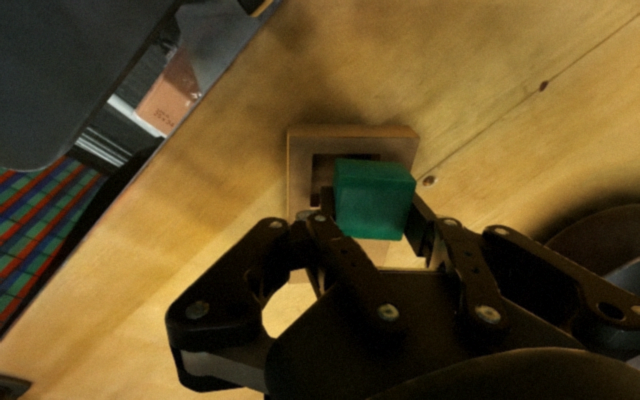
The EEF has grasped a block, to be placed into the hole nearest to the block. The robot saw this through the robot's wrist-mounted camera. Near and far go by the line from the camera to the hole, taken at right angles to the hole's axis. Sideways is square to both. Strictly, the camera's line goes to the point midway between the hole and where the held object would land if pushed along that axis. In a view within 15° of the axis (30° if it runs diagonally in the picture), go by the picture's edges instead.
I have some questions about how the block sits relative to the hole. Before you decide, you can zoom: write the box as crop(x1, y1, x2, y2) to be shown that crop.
crop(270, 120, 430, 280)
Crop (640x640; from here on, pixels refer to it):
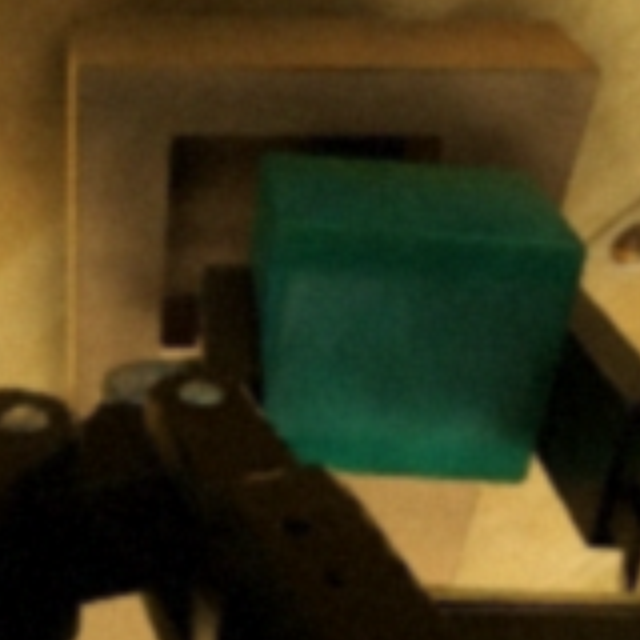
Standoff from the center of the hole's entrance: 10.8 mm
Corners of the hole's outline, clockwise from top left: (170, 135), (446, 134), (401, 343), (158, 350)
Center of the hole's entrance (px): (295, 247)
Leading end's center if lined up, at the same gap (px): (309, 286)
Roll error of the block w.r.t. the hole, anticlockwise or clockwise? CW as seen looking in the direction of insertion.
Clockwise
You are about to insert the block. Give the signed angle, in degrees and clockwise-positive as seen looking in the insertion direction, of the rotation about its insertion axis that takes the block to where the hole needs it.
-2°
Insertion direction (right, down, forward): [-0.13, -0.59, 0.80]
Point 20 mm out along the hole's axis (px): (323, 322)
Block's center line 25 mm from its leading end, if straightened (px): (426, 379)
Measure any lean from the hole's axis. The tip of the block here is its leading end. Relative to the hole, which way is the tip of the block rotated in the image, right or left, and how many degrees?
Right, 2 degrees
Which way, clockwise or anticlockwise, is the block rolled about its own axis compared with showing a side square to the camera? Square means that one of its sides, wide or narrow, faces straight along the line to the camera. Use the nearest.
Clockwise
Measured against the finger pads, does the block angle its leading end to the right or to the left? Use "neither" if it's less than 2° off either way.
neither
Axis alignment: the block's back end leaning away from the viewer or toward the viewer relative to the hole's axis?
Toward
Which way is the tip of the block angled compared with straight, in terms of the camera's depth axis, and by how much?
Away from the camera, 10°
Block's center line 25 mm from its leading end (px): (409, 359)
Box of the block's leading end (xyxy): [233, 148, 534, 388]
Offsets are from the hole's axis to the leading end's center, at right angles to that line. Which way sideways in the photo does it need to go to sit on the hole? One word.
left
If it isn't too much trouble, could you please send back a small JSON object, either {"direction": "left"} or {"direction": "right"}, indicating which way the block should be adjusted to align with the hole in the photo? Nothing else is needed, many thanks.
{"direction": "left"}
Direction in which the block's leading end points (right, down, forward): [-0.03, -0.47, 0.88]
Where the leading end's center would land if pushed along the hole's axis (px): (360, 237)
